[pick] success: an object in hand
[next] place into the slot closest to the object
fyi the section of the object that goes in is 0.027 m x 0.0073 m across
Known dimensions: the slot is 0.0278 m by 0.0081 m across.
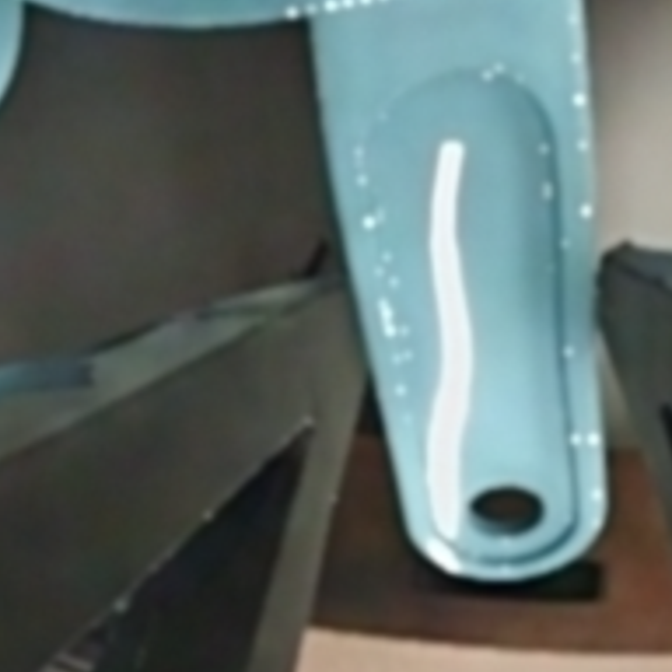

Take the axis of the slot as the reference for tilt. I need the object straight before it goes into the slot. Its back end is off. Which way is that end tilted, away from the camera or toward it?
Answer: Away from the camera.
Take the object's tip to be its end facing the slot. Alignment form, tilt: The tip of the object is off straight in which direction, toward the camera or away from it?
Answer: The tip is off straight by 4° toward the camera.
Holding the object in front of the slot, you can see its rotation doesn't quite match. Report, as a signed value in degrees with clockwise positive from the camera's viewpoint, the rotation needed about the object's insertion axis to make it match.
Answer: +9 degrees
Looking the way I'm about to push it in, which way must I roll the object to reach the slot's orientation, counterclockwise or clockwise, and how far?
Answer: Clockwise, 9°.
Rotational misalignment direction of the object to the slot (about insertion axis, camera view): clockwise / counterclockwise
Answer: counterclockwise
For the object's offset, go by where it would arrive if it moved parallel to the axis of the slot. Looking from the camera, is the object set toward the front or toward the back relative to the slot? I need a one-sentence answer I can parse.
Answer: It is set toward the front.
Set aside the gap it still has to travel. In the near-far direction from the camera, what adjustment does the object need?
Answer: Move it farther from the camera.
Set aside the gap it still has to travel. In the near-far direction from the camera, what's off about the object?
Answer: It's too near the camera.
